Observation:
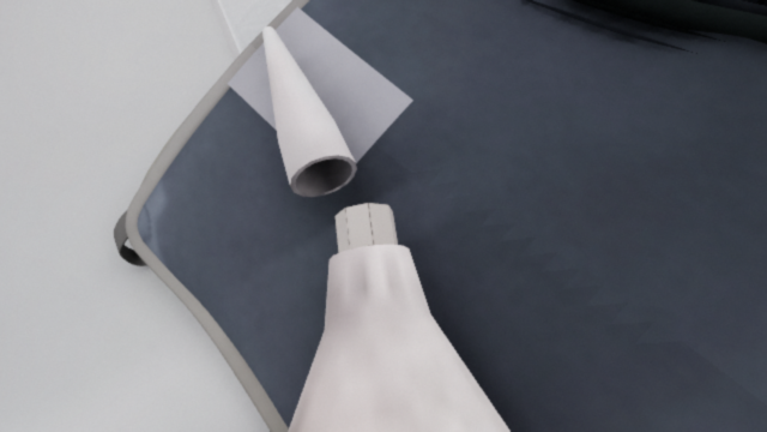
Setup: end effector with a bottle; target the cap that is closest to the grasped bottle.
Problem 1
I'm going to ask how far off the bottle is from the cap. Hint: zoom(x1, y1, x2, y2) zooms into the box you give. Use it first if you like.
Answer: zoom(200, 50, 570, 420)
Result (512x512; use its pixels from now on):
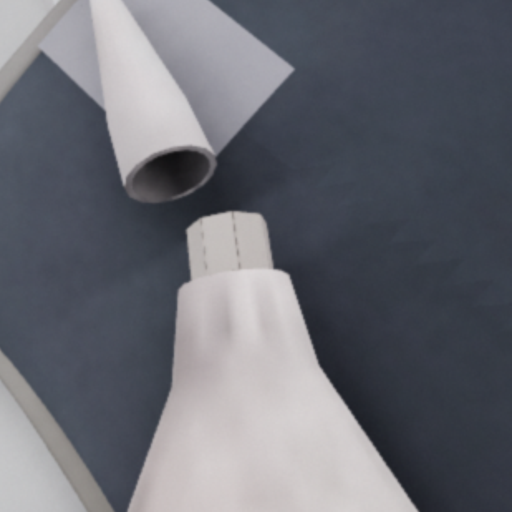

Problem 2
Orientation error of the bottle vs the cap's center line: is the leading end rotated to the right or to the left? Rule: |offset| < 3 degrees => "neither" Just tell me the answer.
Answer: right

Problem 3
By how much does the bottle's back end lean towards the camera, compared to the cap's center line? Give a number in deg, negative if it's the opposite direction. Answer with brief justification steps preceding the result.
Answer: If it were straight, the bottle would be seen about 66° from end-on
It's seen about 70° from end-on
Its back end leans 70 - 66 = 4° further from the camera, so its leading end points nearer to the camera
=> -4

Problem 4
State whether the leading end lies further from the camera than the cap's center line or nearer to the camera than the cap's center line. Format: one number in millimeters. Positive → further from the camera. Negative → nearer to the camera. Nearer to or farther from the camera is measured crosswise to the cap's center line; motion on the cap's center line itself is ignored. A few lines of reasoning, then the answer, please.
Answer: Leading end at (227, 226), cap at (171, 176)
Gap along the axis ≈ 13.8 mm
Pushed straight in, it lands at (196, 152)
Its miss has a component of 13.0 px nearer to the camera
Scale that way ≈ 3.36 px/mm
Offset = 13.0 / 3.36 = 3.9 mm
=> -3.9

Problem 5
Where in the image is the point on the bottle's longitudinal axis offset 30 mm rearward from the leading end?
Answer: (255, 445)

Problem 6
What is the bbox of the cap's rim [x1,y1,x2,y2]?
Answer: [131, 150, 210, 199]

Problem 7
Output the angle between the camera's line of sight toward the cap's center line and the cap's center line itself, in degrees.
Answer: 58 degrees

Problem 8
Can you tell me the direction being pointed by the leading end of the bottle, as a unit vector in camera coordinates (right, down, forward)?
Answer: [-0.14, -0.93, 0.33]
